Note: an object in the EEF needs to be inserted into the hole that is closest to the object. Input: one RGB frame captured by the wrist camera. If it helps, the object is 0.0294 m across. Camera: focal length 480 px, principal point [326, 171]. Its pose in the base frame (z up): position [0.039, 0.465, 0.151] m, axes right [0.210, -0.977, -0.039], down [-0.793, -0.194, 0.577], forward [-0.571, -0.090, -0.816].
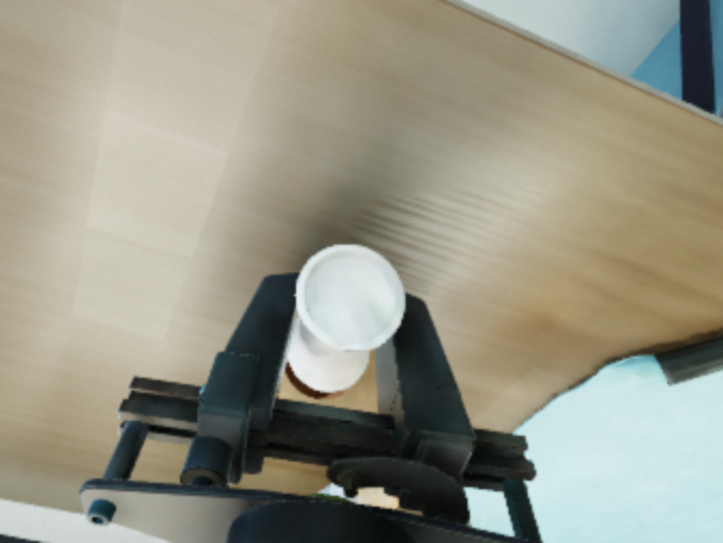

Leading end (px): [328, 347]
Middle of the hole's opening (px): [323, 353]
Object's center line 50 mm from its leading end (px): [349, 296]
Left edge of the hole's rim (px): [281, 353]
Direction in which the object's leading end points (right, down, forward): [-0.11, 0.57, 0.81]
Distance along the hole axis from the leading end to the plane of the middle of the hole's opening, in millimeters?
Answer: Hard to tell when looking along the axis: probably 0 to 16 mm. A side view would help.
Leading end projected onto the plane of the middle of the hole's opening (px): [325, 348]
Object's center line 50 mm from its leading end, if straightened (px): [360, 328]
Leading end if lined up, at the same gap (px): [325, 352]
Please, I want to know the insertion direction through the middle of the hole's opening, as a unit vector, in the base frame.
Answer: [-0.88, 0.00, -0.48]
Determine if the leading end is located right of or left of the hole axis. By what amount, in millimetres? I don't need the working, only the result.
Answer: Right, 1 mm
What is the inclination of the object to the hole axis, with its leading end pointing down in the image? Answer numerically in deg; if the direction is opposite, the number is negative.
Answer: 10
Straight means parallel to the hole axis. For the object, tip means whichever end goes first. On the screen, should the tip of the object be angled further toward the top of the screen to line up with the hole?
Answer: Yes
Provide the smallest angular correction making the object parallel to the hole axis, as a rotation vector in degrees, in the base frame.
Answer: [2, -9, -4]
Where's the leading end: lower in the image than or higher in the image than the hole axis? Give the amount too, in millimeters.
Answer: Higher, 2 mm
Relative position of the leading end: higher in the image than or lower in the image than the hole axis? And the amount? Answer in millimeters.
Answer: Higher, 2 mm
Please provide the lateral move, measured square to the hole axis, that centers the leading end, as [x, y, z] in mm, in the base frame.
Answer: [-0.9, 0.7, 1.7]
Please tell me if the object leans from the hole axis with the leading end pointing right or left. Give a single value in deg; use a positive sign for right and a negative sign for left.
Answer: 3
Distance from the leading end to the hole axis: 2 mm
